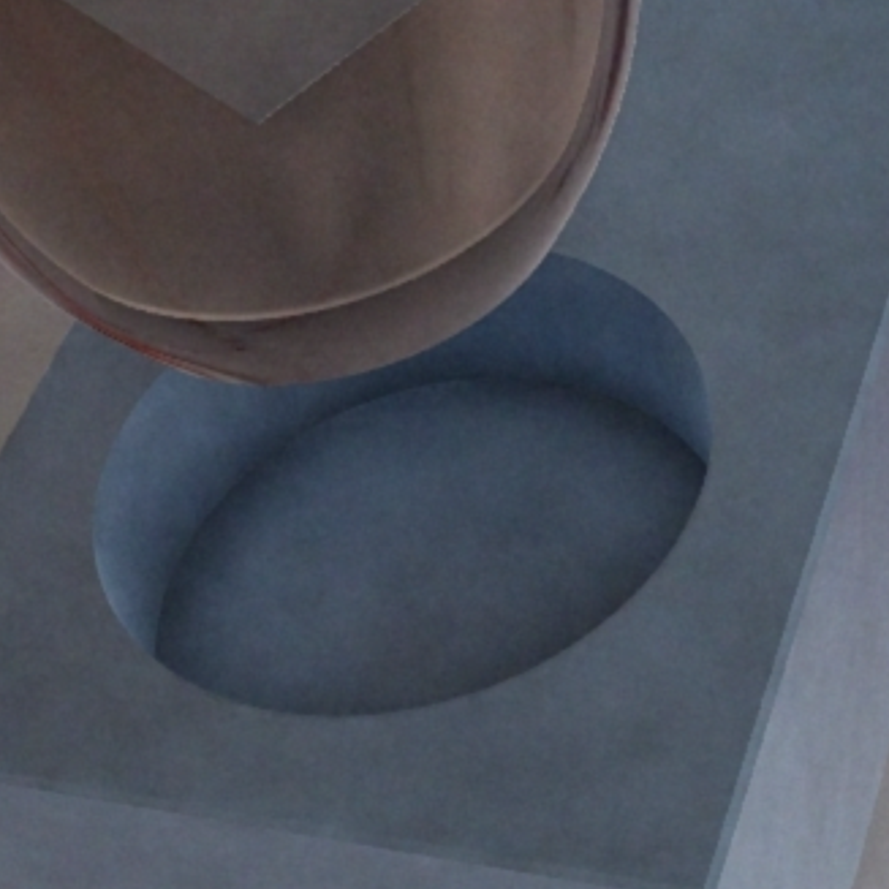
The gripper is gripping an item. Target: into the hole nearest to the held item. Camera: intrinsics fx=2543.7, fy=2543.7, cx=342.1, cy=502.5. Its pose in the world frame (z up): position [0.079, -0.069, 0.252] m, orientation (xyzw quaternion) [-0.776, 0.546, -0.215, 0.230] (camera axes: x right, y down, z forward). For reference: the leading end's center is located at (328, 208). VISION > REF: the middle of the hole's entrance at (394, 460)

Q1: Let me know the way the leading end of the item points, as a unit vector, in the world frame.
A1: [-0.02, -0.33, -0.94]

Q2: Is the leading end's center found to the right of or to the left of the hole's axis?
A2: right

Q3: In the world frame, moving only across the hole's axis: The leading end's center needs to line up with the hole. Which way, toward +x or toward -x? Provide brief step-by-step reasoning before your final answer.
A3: Move to the right ≈ -1.6 mm, along [0.52, -0.80, 0.29]
Move away from the viewer ≈ 5.0 mm, along [0.85, 0.49, -0.18]
x: -1.6 × 0.52 + 5.0 × 0.85 = 3.4 mm
Final answer: +x

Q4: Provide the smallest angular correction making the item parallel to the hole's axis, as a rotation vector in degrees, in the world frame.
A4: [-1, -1, 0]

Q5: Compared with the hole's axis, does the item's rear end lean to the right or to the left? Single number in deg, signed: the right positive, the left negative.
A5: 1

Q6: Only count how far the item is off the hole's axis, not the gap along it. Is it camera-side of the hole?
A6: Yes.

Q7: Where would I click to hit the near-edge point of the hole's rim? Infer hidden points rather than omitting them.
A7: (474, 692)

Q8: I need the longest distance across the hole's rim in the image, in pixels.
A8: 635 px

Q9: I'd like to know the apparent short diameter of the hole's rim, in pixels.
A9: 448 px

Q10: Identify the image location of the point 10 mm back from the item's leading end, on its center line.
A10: (296, 107)

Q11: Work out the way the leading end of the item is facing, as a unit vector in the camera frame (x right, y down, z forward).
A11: [0.23, 0.67, 0.71]

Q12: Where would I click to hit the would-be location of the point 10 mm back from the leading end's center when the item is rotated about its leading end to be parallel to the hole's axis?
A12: (294, 108)

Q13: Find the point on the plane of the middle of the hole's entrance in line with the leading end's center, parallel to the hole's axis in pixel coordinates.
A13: (425, 493)
